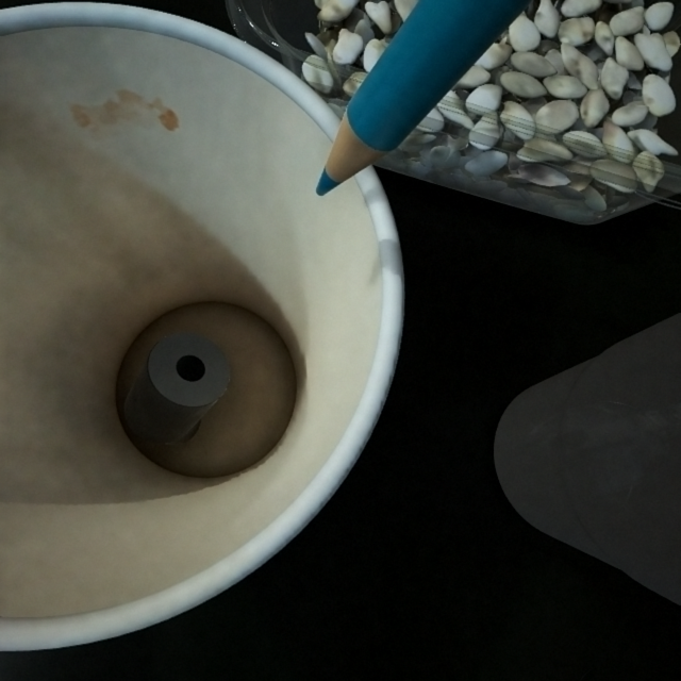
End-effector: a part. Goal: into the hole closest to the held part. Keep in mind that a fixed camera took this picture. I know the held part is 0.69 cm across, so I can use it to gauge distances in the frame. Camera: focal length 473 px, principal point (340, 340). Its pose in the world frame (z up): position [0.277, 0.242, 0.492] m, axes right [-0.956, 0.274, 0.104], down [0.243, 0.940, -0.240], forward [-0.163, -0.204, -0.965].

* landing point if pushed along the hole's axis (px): (172, 397)
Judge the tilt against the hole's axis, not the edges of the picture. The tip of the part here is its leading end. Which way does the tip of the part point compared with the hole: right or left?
Right
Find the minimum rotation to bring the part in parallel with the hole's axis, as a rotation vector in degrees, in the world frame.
[10, -8, 4]
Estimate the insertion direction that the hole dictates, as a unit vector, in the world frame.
[0.49, 0.13, -0.86]
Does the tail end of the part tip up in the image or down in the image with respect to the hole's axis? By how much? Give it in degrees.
down, 13°
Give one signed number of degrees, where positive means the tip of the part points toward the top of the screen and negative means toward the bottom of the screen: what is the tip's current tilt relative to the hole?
13
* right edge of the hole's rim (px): (205, 371)
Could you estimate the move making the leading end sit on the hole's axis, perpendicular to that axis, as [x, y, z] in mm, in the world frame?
[-5.1, -6.9, -4.0]
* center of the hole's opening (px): (190, 368)
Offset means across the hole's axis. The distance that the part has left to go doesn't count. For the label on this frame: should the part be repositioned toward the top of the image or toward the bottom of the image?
Top
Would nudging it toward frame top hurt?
No
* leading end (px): (319, 192)
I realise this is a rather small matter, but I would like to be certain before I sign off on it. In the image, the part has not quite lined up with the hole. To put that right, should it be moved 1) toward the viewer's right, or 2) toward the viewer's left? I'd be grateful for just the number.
1
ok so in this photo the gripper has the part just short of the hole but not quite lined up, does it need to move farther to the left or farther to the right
farther to the right
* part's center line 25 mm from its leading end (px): (438, 43)
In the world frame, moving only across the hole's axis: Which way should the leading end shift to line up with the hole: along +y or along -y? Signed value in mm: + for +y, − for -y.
-6.9
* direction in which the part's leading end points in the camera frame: [-0.46, 0.26, 0.85]
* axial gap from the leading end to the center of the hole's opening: 74.7 mm
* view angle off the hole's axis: 29°
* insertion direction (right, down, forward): [-0.52, 0.45, 0.73]
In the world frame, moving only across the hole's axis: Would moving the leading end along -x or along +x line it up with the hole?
-x
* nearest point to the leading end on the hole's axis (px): (339, 159)
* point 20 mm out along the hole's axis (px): (216, 332)
